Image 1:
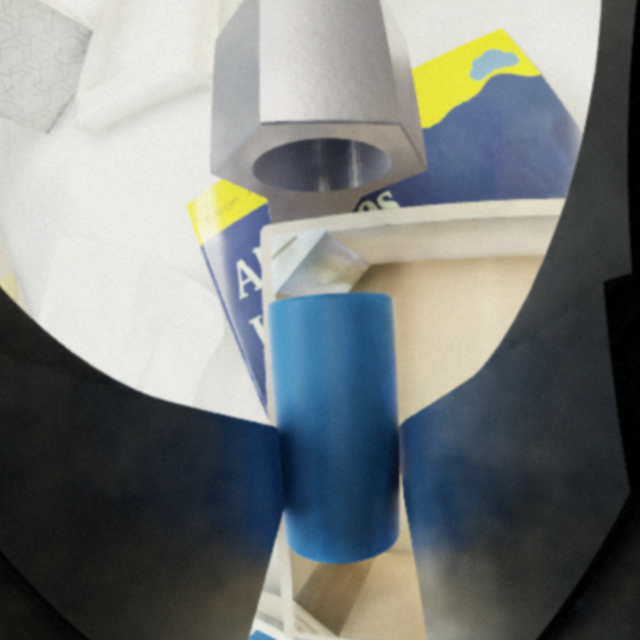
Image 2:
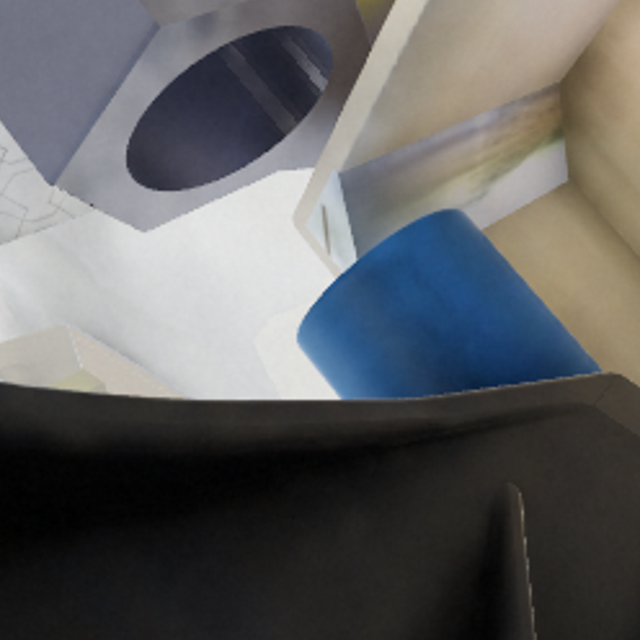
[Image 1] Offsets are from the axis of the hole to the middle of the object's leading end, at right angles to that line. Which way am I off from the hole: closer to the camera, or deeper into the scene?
Deeper into the scene.
